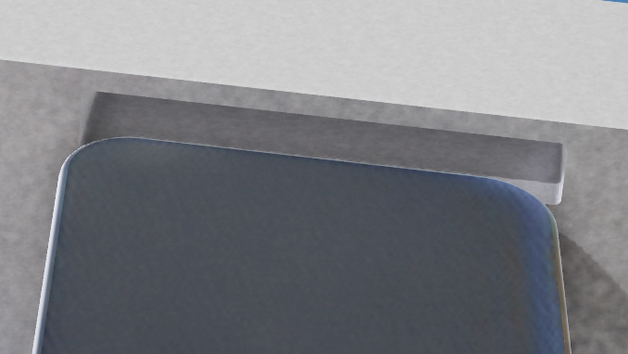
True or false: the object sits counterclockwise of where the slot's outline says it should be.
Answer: False.
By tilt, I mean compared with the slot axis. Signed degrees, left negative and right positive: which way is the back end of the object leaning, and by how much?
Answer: +5°
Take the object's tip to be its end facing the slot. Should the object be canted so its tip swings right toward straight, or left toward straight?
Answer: Right
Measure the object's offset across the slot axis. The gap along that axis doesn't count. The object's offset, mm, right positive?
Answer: -1 mm
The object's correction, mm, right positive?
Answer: 1 mm
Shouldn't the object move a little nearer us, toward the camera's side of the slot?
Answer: Yes
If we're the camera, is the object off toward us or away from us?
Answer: away from us
